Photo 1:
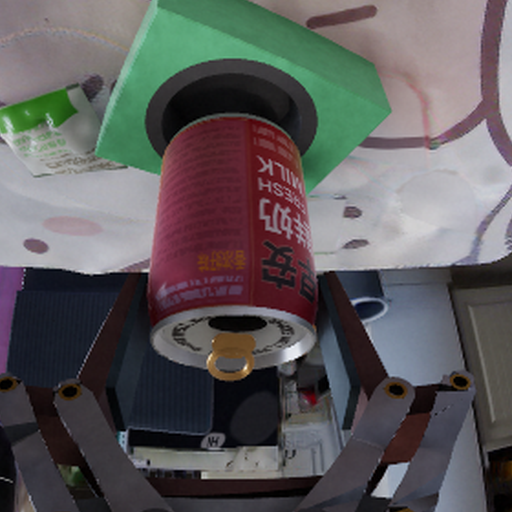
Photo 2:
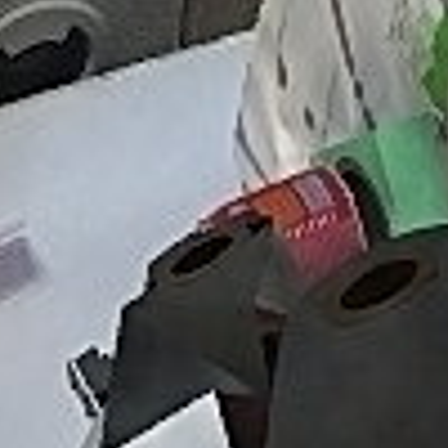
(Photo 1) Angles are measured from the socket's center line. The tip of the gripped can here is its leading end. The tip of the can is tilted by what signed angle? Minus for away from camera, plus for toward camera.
-2°
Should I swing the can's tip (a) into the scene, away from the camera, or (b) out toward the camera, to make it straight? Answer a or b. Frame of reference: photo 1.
b
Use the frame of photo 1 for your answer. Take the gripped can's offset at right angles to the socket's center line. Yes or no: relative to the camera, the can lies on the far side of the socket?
Yes
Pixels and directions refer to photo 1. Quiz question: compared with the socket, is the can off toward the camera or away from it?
Away from it
